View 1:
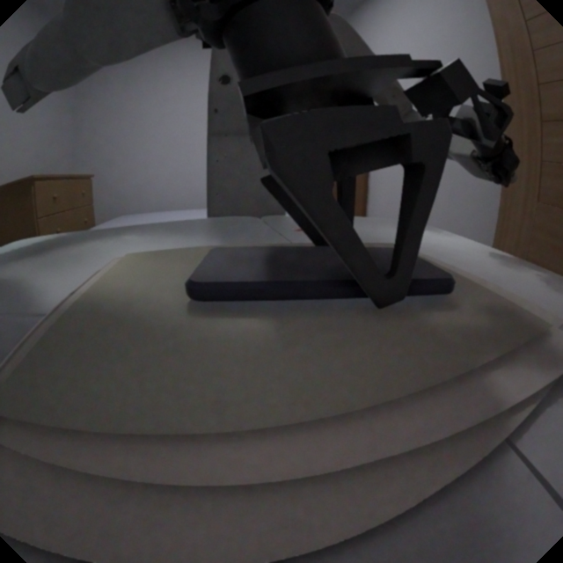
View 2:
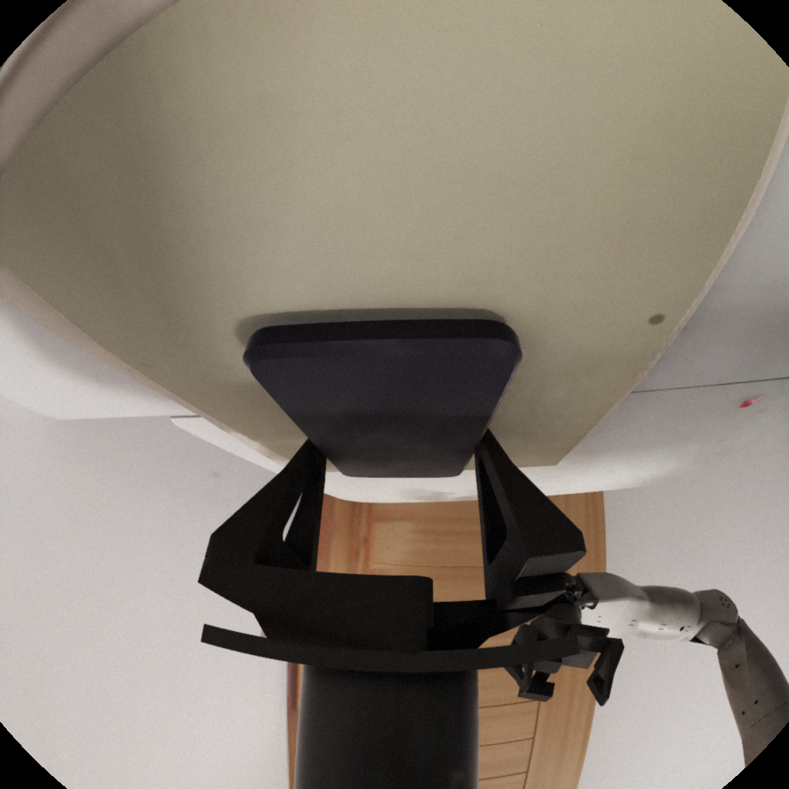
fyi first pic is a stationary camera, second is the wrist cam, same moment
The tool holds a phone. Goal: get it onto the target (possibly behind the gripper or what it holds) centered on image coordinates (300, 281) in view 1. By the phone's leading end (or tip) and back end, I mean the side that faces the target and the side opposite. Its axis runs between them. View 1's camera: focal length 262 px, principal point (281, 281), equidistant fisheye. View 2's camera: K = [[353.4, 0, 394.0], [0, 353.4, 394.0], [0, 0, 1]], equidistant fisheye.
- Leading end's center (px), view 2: (394, 422)

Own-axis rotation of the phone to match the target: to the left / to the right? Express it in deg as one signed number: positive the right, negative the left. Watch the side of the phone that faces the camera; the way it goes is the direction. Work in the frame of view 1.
+8

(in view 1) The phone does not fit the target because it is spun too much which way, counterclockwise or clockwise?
clockwise

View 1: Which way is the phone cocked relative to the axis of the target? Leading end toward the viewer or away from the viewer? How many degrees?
Toward, 1°

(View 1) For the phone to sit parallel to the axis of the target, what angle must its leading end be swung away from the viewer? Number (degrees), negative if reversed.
+1
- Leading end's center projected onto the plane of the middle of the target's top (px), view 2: (394, 414)
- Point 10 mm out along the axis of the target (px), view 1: (301, 264)
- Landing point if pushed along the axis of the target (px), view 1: (323, 281)
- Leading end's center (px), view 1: (323, 275)
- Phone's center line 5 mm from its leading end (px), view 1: (324, 266)
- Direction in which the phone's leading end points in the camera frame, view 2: [0.02, -0.91, 0.42]
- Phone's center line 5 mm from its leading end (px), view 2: (394, 433)

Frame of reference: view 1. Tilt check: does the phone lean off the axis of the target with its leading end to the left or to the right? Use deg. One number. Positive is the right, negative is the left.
+1

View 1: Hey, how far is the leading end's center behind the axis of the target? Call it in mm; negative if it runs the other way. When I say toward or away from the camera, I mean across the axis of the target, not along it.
+4

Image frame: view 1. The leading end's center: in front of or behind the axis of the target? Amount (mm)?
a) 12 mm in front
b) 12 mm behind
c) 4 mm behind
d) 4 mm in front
c
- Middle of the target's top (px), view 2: (390, 401)
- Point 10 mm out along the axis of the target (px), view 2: (389, 427)
